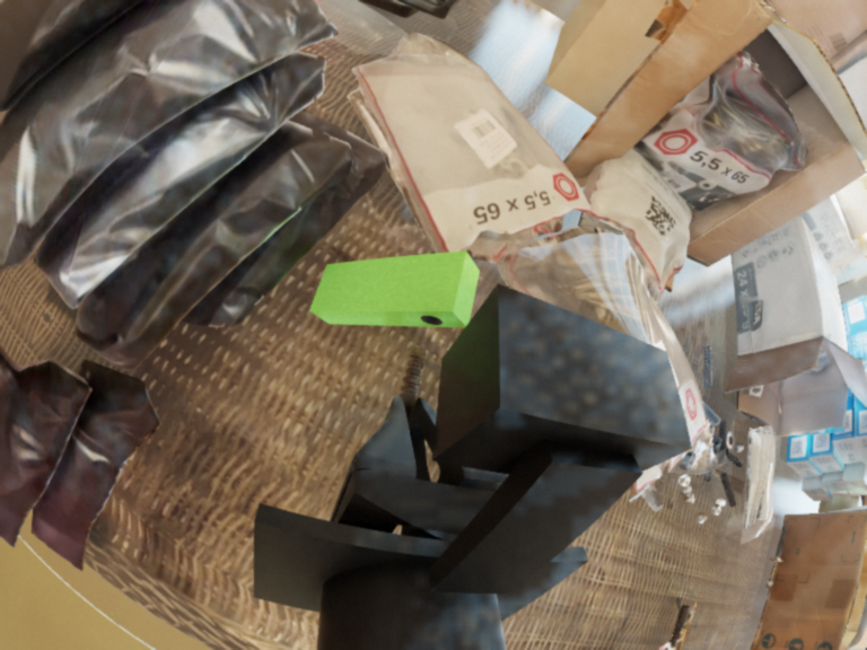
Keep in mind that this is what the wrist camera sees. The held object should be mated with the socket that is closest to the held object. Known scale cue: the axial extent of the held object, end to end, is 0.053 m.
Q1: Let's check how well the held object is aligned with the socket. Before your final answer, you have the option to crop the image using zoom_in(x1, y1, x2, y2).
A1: zoom_in(360, 290, 490, 420)
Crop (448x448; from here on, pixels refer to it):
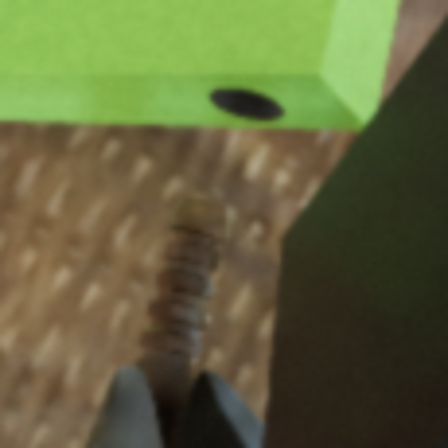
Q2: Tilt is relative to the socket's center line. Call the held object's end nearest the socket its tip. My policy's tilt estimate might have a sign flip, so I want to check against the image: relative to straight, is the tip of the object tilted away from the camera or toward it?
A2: The tip is tilted toward the camera.
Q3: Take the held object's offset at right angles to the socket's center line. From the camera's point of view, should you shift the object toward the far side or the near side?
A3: The near side
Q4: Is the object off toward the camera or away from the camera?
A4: away from the camera
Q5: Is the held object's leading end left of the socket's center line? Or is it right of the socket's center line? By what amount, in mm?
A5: 2.5 mm left
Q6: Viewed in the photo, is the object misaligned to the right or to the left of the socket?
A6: Left
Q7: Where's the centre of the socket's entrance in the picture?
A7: (246, 104)
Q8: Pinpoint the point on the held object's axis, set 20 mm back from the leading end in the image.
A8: (174, 328)
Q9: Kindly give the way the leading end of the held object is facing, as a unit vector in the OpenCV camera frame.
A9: [0.23, -0.94, 0.26]
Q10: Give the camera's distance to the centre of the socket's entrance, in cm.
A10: 19.4 cm
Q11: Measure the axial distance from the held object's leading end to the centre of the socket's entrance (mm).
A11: 13.6
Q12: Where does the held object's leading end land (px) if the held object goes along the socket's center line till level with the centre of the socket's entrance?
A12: (225, 122)
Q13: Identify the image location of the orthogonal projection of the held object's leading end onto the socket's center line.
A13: (225, 188)
